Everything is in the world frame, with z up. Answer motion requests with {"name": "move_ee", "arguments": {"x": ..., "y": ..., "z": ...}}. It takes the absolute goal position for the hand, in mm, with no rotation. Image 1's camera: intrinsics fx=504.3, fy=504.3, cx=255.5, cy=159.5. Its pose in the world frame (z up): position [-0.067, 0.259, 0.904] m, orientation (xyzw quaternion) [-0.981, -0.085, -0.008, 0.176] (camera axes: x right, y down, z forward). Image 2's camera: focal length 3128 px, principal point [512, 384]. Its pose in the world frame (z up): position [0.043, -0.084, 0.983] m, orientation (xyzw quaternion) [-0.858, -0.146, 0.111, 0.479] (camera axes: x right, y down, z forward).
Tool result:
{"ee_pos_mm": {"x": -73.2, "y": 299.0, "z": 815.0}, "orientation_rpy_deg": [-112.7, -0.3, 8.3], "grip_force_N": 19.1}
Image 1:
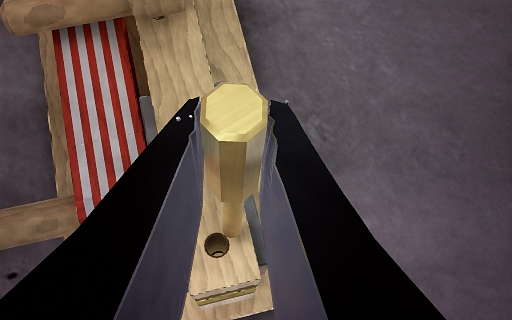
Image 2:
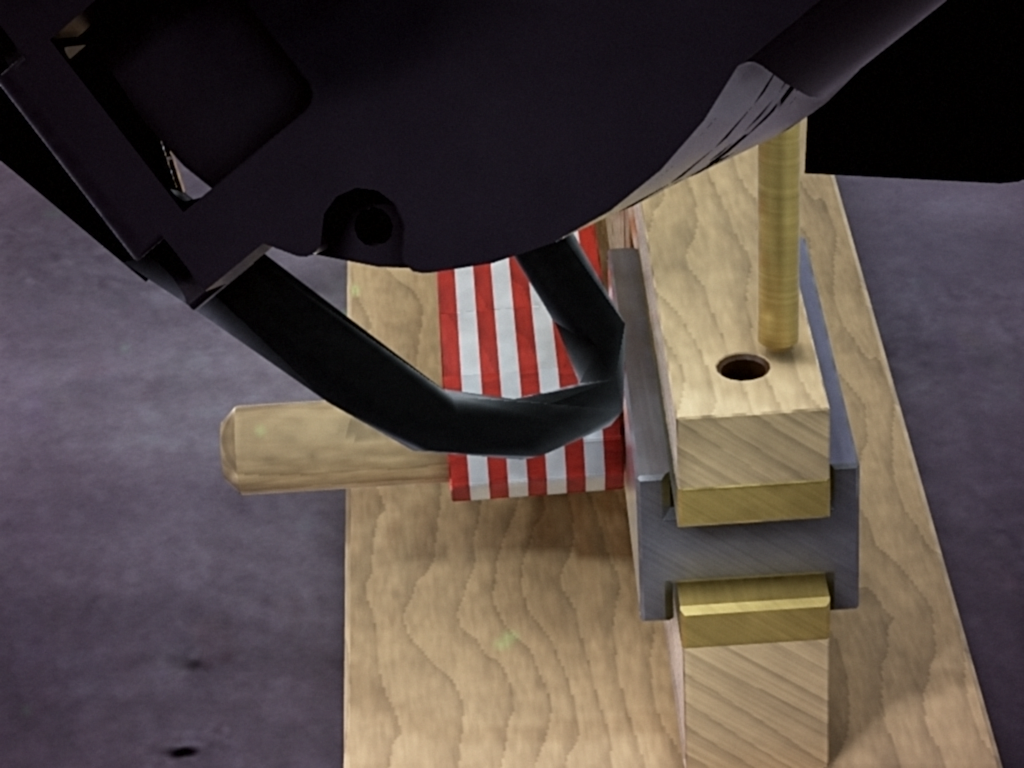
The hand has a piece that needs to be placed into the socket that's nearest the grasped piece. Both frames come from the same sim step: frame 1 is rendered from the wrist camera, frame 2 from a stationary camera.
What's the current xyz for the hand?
{"x": -73.2, "y": 299.0, "z": 815.0}
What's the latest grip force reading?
19.1 N
